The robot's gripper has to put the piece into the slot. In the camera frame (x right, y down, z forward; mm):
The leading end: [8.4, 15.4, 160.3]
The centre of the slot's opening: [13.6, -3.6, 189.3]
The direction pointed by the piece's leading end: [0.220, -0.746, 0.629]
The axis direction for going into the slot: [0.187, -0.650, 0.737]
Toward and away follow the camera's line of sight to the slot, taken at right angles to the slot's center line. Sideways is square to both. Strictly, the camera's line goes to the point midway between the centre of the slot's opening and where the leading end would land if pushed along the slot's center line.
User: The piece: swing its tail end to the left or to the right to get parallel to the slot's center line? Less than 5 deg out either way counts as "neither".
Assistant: neither
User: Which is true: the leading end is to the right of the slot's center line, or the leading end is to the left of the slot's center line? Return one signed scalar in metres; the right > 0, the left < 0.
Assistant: +0.001
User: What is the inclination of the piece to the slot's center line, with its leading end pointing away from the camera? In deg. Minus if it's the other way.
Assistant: -8
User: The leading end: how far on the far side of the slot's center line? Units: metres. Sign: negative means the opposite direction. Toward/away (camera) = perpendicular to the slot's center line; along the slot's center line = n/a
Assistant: -0.005
